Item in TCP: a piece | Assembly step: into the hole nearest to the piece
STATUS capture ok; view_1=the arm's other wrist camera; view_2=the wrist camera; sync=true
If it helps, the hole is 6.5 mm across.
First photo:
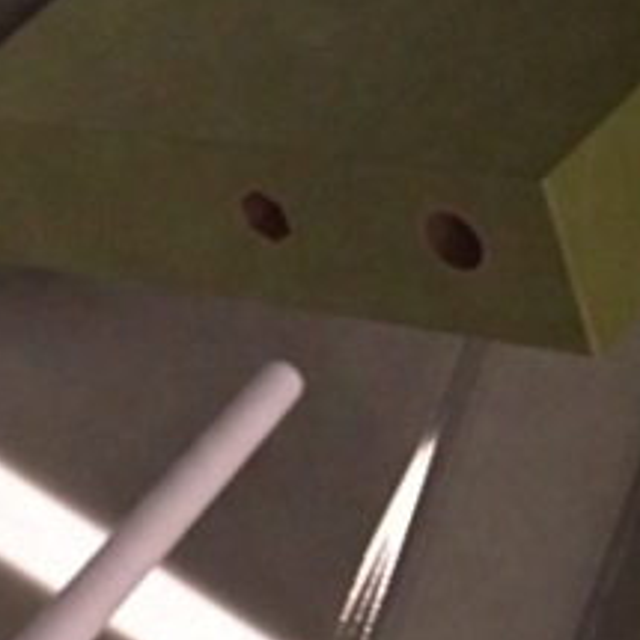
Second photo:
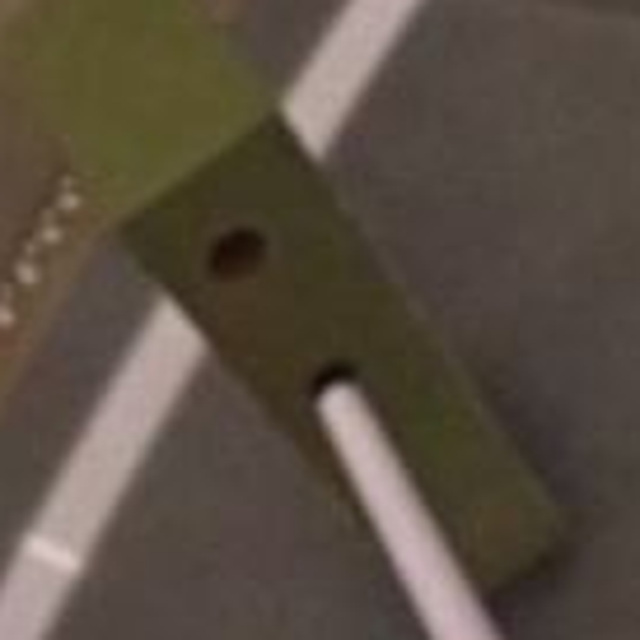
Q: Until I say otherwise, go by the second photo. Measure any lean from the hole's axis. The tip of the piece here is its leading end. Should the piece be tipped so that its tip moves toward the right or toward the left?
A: Its tip should move toward the left.
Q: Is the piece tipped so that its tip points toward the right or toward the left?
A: Its tip points toward the right.
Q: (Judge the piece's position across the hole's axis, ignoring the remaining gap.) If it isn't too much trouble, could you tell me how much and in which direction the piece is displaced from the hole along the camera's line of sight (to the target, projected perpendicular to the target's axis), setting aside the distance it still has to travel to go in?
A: 3.5 mm away from the camera
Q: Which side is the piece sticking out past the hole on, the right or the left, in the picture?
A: right
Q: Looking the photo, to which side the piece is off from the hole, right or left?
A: Right
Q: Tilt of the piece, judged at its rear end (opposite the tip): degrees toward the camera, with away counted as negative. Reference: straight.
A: 9°
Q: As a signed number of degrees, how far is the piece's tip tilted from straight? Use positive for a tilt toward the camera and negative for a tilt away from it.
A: -9°
